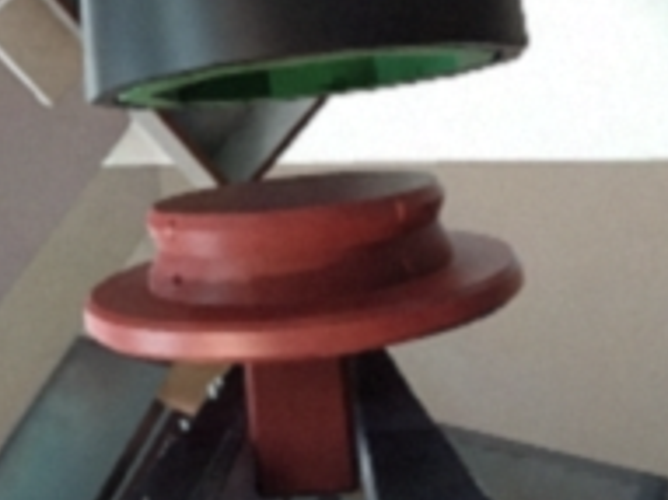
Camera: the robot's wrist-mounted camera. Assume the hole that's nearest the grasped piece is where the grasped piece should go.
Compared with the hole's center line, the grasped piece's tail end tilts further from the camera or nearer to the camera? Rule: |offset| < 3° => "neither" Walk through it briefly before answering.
If it were straight, the grasped piece would be seen about 90° from end-on
It's seen about 96° from end-on
Its tail end leans 96 - 90 = 6° further from the camera, so its leading end points nearer to the camera
So: Further
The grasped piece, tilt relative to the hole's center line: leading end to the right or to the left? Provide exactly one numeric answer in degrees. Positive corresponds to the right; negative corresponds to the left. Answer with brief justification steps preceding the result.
Leading end at (294, 190)
30 mm back along its center line: (318, 424)
If it were straight, that would be at (321, 431)
The difference has a component of 3.4 px to the left
At about 7.68 px/mm, that's 3.4 / 7.68 = 0.4 mm
Its tail end leans asin(0.4 / 30) = 1° that way, so its leading end points to the right
So: 1
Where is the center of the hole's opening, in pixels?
(309, 81)
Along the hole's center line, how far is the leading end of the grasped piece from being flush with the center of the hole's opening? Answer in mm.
14.4 mm
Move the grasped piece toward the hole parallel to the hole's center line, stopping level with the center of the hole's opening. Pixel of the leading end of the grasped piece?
(282, 84)
